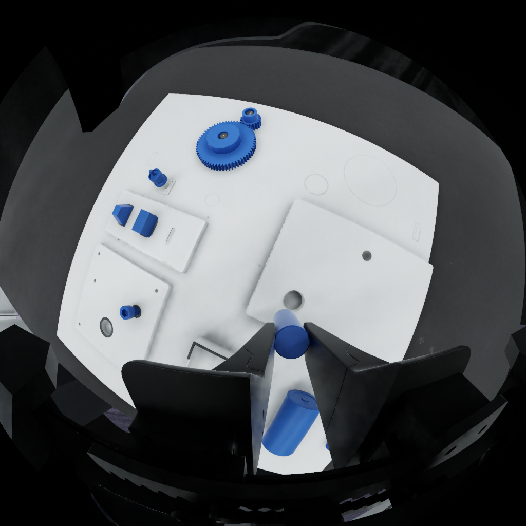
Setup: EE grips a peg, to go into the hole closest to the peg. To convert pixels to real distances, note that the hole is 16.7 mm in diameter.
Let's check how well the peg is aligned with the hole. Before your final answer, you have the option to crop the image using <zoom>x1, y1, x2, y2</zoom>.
<zoom>230, 270, 330, 370</zoom>
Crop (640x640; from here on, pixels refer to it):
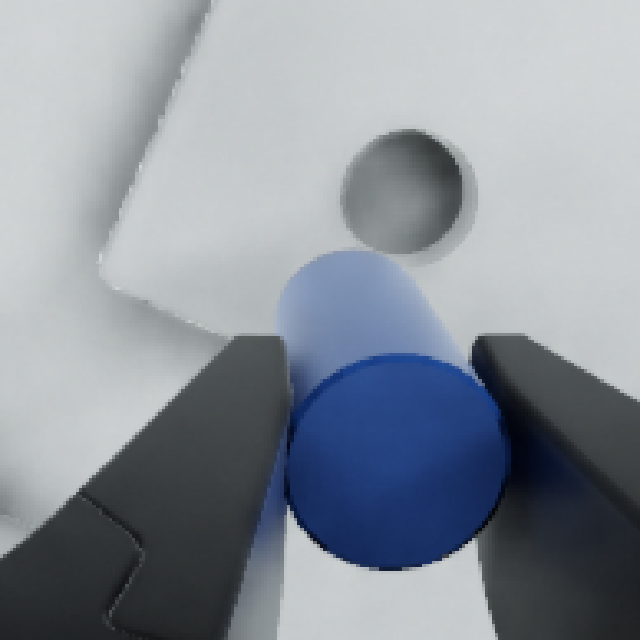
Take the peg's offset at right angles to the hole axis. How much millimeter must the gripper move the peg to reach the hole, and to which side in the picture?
8.4 mm to the right
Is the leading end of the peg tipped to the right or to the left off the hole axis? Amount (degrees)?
left, 2 deg
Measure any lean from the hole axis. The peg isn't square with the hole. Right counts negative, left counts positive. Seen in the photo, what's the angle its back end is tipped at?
-2°
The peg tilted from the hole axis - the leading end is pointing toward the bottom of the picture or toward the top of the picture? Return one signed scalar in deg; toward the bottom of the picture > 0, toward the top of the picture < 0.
-3
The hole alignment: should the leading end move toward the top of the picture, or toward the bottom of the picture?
up
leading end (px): x=350, y=323
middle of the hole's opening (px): x=409, y=198
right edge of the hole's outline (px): x=478, y=196
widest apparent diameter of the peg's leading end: 154 px
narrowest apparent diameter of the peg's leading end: 147 px
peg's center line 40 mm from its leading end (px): x=390, y=426
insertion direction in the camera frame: [0.05, 0.12, 0.99]
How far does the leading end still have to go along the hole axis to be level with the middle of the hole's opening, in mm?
Can't tell exactly when looking along the axis: roughly 21 to 38 mm. A side view would settle it.
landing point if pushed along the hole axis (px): x=341, y=292
